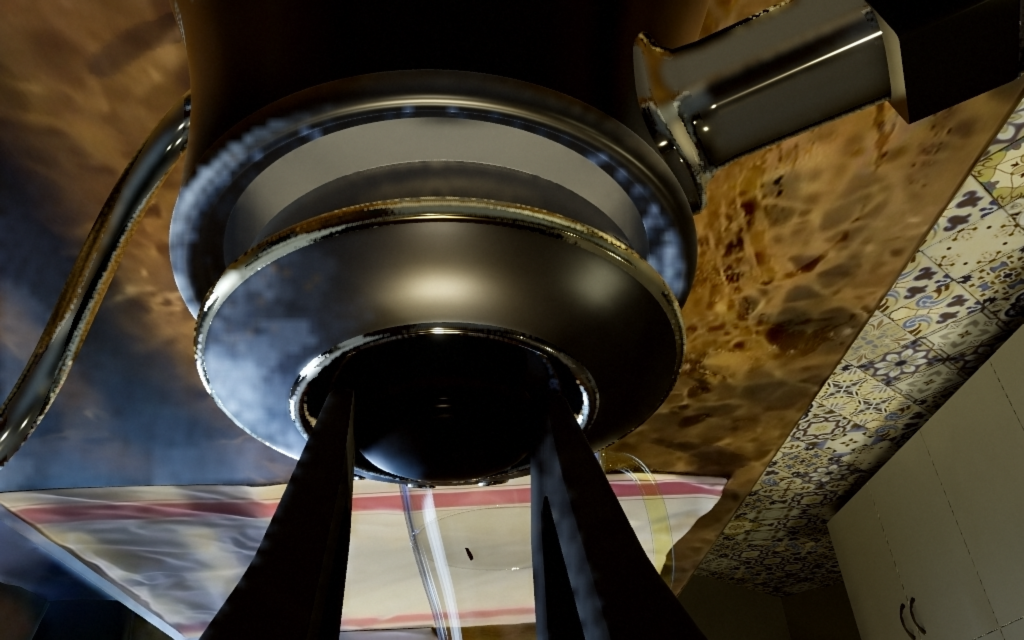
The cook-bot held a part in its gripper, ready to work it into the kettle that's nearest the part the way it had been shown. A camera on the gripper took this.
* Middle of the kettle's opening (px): (441, 301)
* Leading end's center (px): (446, 309)
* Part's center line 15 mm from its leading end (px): (446, 379)
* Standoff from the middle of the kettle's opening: 1.6 mm
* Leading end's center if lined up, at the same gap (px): (441, 308)
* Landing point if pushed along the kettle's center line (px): (446, 301)
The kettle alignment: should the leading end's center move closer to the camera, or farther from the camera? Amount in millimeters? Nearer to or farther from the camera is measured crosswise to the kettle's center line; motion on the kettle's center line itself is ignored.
0.0 mm
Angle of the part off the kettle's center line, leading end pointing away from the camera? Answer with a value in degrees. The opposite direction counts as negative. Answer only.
+1.7
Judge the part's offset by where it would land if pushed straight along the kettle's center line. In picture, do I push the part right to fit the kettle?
No
